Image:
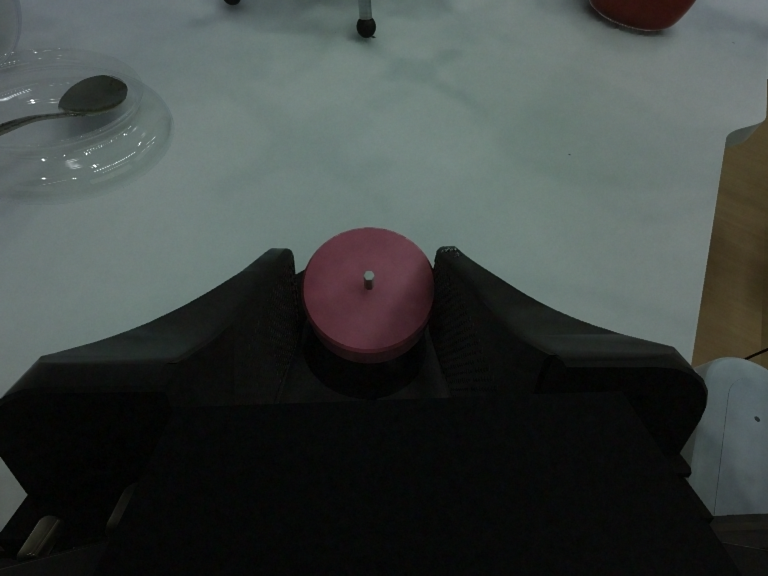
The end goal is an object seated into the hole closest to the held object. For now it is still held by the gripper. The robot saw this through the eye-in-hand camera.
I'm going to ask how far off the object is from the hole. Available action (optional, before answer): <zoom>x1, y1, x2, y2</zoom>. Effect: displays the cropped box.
<zoom>290, 220, 540, 470</zoom>
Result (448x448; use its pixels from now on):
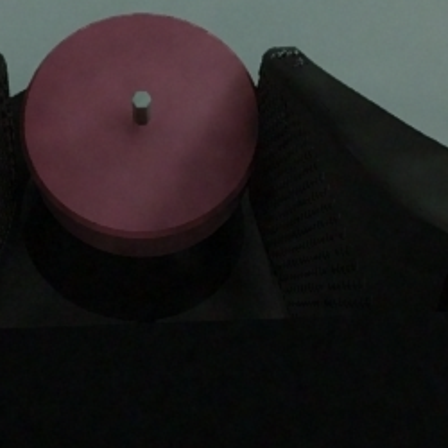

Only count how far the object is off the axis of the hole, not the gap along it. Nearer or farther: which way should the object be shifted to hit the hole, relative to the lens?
Nearer

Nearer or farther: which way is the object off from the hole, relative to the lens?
Farther

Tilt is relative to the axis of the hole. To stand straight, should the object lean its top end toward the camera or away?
away

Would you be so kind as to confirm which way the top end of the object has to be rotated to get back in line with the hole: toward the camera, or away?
Away

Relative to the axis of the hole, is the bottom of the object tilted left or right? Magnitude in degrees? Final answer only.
right, 4.3 degrees

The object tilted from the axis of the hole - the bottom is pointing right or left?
right

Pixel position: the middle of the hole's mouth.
[134, 214]

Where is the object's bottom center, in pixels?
[142, 148]

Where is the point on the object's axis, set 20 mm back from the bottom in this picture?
[141, 99]

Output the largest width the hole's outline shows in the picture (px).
225 px

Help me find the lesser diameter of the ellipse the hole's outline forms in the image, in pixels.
194 px

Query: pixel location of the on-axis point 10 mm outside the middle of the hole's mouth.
[141, 181]

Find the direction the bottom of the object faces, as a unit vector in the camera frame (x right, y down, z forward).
[-0.02, 0.38, 0.93]

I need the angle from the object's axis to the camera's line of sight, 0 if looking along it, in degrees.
20.3 degrees

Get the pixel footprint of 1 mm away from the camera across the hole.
5.2

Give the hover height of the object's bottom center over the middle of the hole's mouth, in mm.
9 mm

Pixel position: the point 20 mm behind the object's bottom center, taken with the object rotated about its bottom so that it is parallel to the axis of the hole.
[158, 68]

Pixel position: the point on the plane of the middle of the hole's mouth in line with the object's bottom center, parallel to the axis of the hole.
[137, 178]

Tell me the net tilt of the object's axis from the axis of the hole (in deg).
16.4 degrees
